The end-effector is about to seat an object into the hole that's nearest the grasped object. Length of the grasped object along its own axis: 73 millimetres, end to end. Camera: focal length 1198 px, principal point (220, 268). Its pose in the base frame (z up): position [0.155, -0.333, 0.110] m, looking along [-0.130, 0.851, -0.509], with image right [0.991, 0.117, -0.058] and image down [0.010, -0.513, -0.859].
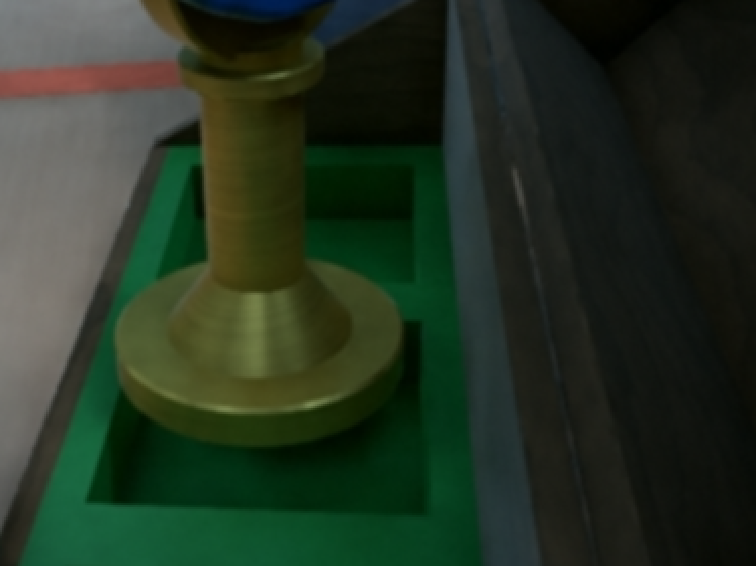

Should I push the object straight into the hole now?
No. Move the object 5.4 mm to the near side. Then slide it straight in.
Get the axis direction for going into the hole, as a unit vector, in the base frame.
[0.00, 0.00, -1.00]
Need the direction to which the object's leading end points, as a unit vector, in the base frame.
[-0.01, -0.01, -1.00]
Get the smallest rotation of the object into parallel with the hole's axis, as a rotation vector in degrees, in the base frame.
[1, -1, 0]
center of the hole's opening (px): (269, 403)
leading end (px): (260, 359)
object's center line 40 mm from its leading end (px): (251, 93)
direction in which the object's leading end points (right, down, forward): [0.04, 0.87, 0.50]
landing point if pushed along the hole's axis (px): (261, 381)
